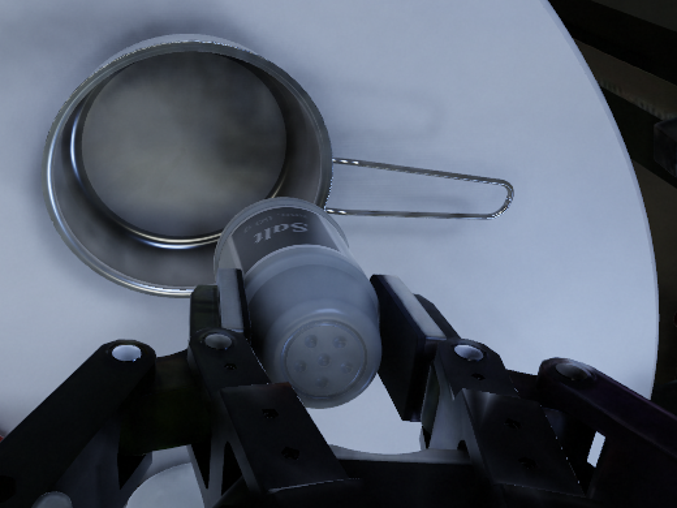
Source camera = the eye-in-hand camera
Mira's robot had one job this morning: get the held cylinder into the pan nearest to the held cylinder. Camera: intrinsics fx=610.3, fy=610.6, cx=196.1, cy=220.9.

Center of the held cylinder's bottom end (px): (280, 261)
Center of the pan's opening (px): (189, 186)
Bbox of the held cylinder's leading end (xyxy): [213, 196, 347, 323]
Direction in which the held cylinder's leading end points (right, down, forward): [-0.01, -0.25, 0.97]
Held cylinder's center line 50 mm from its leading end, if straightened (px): (314, 371)
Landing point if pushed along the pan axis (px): (272, 236)

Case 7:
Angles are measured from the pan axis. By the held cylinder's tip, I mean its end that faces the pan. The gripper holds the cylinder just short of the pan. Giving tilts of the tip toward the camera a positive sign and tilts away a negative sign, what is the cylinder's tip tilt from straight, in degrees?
-19°

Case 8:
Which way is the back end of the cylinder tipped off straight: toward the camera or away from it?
The back end is tipped toward the camera.

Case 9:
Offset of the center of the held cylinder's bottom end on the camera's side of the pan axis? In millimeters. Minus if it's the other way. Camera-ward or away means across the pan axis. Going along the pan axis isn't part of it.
-28.3

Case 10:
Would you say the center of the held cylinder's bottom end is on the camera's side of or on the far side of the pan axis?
Far side

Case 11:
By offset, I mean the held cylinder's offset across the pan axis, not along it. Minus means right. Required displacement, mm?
24.5 mm

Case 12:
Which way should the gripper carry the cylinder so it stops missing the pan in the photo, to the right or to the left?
It should carry it to the left.
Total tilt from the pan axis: 19°
